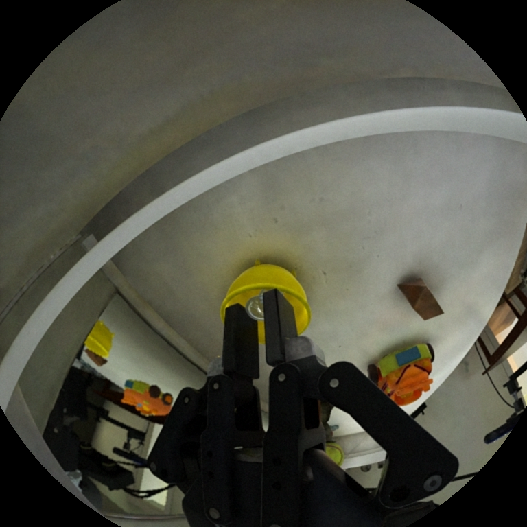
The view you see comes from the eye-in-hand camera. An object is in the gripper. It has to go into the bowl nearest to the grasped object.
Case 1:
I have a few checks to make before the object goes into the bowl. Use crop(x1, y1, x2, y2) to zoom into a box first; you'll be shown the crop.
crop(160, 150, 390, 380)
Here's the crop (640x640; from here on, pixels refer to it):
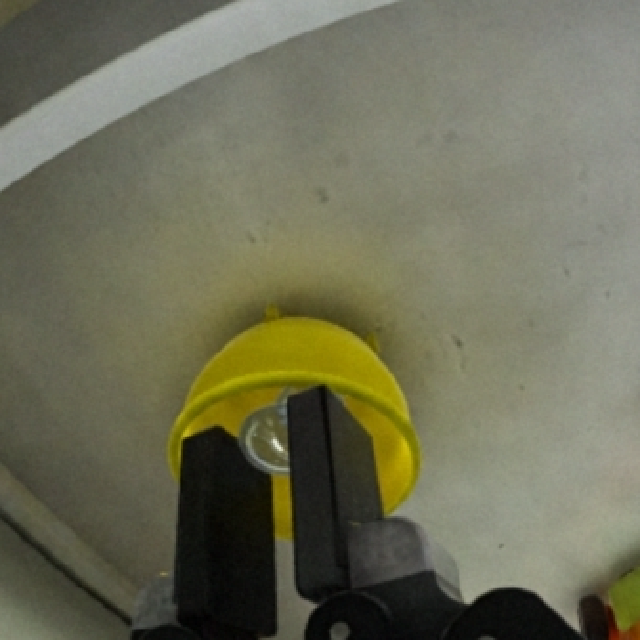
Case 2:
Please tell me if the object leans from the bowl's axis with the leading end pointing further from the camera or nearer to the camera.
nearer
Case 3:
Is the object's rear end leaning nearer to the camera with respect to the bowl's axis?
no
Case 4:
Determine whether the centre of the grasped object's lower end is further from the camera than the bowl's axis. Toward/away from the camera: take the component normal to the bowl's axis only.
no
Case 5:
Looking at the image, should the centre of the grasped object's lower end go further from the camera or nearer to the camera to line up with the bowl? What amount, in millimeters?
19.7 mm further
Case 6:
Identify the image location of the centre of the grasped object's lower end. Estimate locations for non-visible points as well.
(288, 426)
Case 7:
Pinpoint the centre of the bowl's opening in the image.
(294, 474)
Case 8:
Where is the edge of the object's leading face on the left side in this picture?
(241, 425)
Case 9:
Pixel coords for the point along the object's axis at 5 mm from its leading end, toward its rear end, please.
(288, 446)
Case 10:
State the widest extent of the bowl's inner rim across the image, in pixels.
233
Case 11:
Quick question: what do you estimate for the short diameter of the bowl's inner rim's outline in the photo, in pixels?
147
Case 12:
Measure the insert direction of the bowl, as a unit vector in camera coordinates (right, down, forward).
[0.05, -0.58, 0.81]
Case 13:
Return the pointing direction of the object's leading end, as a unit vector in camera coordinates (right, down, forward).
[-0.02, -0.67, 0.74]
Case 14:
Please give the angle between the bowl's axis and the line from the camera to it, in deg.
52
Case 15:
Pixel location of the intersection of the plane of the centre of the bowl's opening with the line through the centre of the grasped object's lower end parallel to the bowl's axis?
(289, 414)
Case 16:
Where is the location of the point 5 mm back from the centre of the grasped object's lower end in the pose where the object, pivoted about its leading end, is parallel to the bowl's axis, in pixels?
(287, 444)
